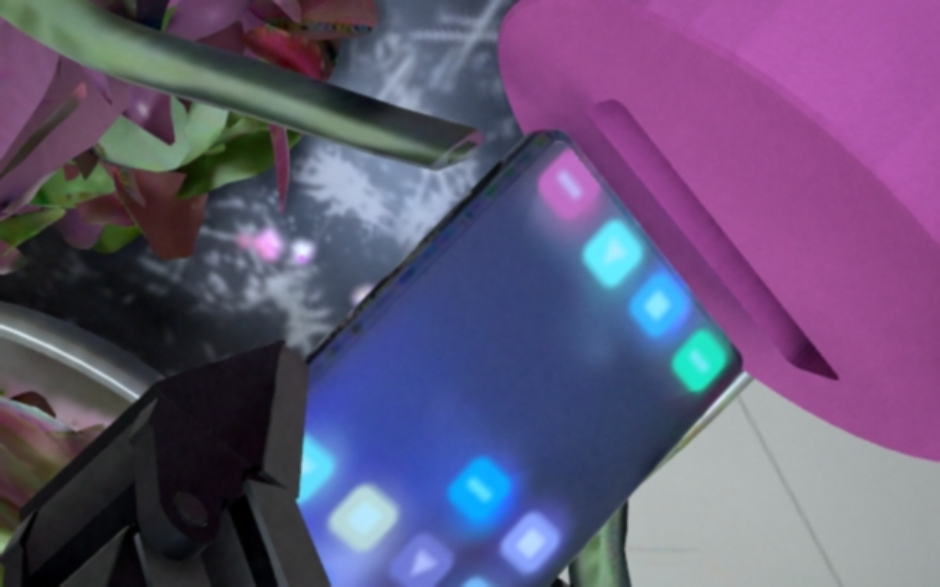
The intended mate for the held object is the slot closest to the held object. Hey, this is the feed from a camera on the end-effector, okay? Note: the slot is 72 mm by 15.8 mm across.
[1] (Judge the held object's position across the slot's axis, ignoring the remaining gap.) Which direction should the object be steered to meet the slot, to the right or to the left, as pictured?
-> It should be steered to the right.
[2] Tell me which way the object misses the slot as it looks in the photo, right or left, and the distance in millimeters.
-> Left, 8.6 millimeters
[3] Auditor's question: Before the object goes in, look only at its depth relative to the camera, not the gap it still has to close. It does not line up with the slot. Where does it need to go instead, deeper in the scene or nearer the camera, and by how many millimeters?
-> Nearer the camera, 4.8 mm
